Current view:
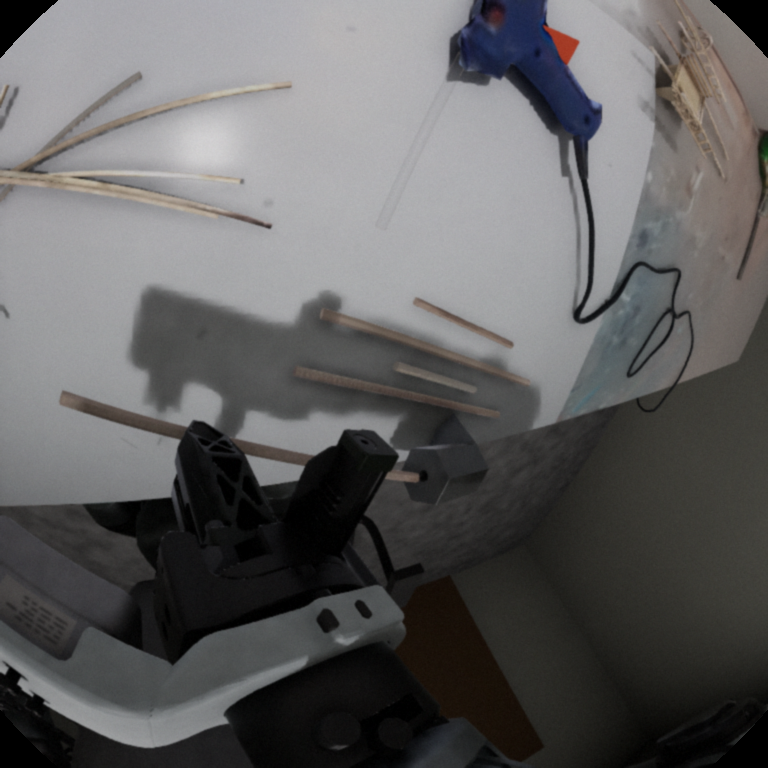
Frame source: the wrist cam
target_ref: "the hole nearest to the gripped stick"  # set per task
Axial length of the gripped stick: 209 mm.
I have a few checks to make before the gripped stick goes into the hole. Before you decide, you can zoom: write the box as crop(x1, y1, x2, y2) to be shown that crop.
crop(350, 430, 450, 530)
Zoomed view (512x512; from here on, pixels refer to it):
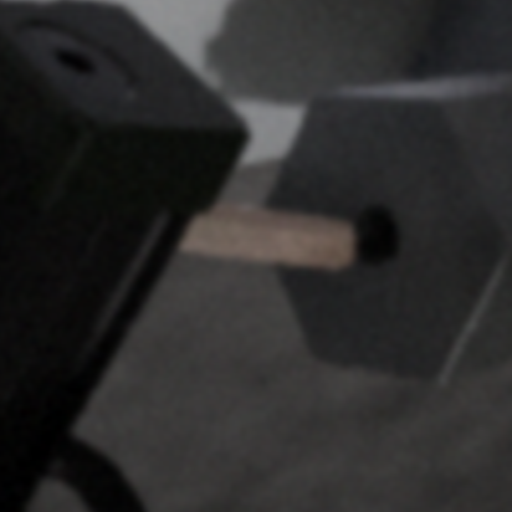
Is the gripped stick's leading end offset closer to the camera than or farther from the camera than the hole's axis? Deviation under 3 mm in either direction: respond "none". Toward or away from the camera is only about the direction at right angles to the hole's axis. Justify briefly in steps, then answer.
Leading end at (338, 244), hole at (374, 236)
Gap along the axis ≈ 6.7 mm
Pushed straight in, it lands at (370, 238)
Its miss has a component of 4.5 px farther from the camera
Scale that way ≈ 5.74 px/mm
Offset = 4.5 / 5.74 = 0.8 mm
Final answer: none
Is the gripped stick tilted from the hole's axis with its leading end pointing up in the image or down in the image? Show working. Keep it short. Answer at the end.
Leading end at (338, 244)
10 mm back along its center line: (284, 237)
If it were straight, that would be at (287, 254)
The difference has a component of 17.7 px up in the image
At about 7.77 px/mm, that's 17.7 / 7.77 = 2.3 mm
Its tail end leans asin(2.3 / 10) = 13° that way, so its leading end points down in the image
Final answer: Down
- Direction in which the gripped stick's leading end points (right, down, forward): [0.76, 0.27, 0.60]
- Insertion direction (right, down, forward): [0.71, 0.07, 0.70]
